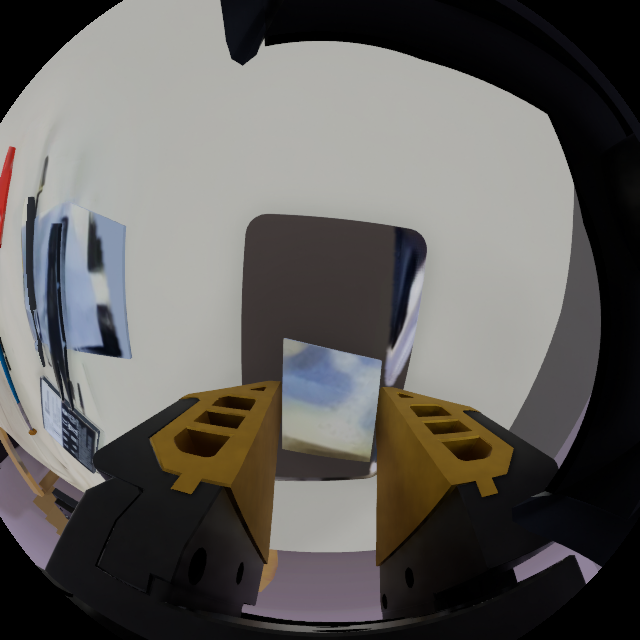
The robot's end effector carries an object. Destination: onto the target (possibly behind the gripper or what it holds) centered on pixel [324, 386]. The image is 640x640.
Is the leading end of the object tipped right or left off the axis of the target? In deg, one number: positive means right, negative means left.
0

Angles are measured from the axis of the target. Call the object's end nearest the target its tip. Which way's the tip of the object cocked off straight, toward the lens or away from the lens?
Away

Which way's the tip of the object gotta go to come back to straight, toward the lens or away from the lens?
Toward

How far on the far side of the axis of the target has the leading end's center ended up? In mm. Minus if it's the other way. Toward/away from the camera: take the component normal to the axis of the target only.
0.6

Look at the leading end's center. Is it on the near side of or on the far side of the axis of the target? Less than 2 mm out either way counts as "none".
none
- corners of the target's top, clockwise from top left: (237, 213), (433, 231), (377, 482), (248, 478)
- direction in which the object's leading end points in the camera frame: [0.00, 0.03, 1.00]
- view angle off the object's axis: 17°
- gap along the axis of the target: 11.3 mm
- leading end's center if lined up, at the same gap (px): (325, 401)
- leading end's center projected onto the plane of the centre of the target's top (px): (326, 387)
